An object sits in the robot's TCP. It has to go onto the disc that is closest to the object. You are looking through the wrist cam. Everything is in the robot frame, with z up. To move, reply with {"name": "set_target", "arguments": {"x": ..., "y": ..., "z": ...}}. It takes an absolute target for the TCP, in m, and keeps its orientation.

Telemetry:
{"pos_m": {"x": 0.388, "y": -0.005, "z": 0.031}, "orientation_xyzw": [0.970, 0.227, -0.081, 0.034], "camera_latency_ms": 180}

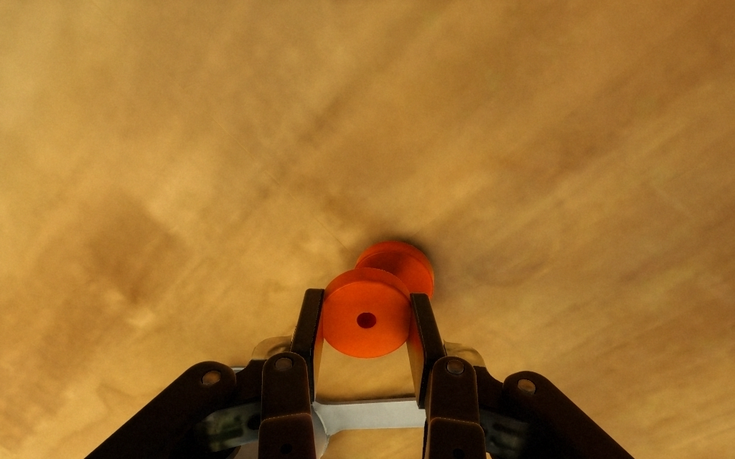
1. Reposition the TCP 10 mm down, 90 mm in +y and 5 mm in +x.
{"name": "set_target", "arguments": {"x": 0.393, "y": 0.085, "z": 0.021}}

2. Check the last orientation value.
[0.970, 0.227, -0.081, 0.034]
